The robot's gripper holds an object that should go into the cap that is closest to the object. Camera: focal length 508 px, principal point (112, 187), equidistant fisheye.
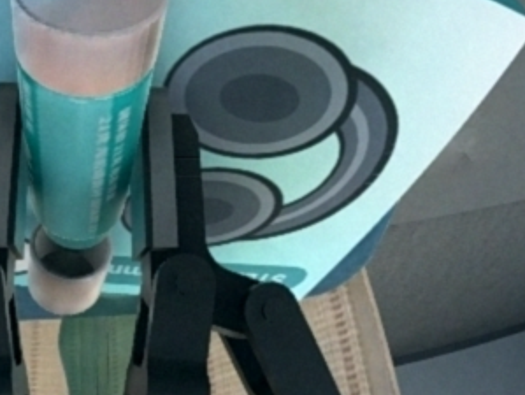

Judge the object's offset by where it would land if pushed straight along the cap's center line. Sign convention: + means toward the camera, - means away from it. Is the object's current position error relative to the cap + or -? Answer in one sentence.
The error is -.

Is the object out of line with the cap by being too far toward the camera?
No

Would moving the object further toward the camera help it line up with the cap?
Yes

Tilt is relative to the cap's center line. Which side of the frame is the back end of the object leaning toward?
Left

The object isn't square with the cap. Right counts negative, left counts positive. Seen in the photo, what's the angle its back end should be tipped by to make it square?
-4°

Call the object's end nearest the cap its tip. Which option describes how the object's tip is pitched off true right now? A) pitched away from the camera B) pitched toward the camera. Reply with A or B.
A

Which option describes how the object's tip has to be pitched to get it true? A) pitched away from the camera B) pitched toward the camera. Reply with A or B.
B

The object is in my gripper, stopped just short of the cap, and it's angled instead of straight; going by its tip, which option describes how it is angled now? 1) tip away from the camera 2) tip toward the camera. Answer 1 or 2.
1
